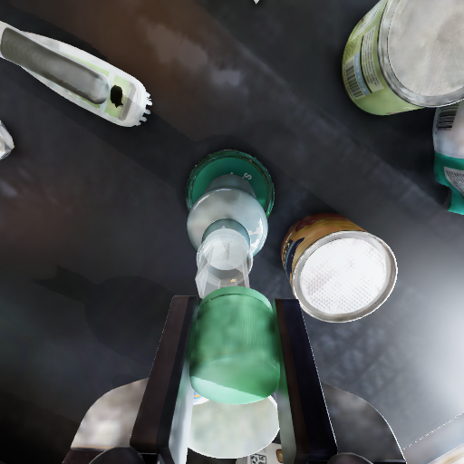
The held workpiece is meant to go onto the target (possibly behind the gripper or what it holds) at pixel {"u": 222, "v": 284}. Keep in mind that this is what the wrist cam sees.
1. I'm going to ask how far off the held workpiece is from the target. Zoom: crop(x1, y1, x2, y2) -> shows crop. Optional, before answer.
crop(150, 200, 370, 420)
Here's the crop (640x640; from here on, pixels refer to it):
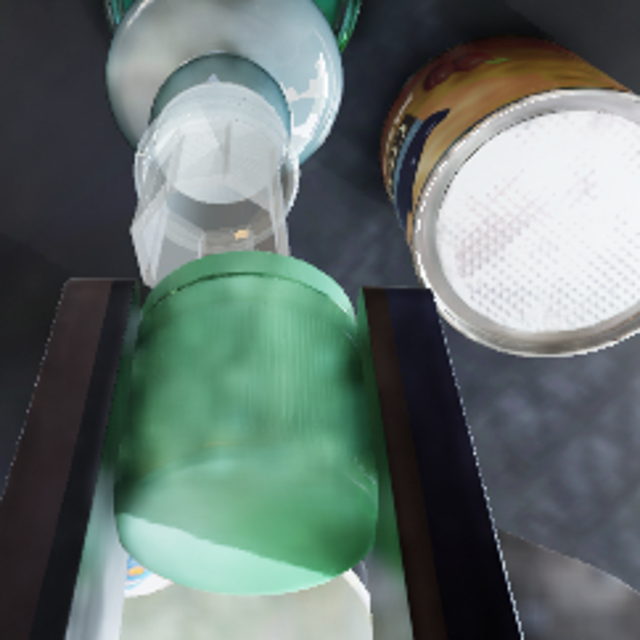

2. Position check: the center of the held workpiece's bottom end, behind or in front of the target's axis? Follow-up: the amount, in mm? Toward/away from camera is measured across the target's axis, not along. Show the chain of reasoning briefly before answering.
Leading end at [247, 329], target at [210, 246]
Gap along the axis ≈ 10.9 mm
Pushed straight on, it lands at [247, 276]
Its miss has a component of 29.3 px away from the viewer
Scale that way ≈ 6.82 px/mm
Offset = 29.3 / 6.82 = 4.3 mm
=> Behind, 4.3 mm

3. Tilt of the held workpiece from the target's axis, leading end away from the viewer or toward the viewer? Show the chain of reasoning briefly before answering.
If it were straight, the held workpiece would be seen about 37° from end-on
It's seen about 49° from end-on
Its tail end leans 49 - 37 = 12° away from the viewer, so its leading end points toward the viewer
=> Toward

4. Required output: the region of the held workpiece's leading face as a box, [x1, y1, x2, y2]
[139, 249, 355, 398]

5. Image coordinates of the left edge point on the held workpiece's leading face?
[139, 326]

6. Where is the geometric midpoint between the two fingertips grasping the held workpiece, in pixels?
[248, 341]

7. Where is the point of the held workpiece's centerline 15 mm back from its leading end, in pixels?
[246, 451]

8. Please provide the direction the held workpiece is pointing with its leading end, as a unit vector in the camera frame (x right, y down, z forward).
[0.01, -0.52, 0.86]

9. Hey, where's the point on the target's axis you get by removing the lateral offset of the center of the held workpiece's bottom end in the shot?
[206, 296]

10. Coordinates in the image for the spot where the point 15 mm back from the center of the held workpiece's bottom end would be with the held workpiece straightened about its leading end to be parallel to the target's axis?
[247, 428]
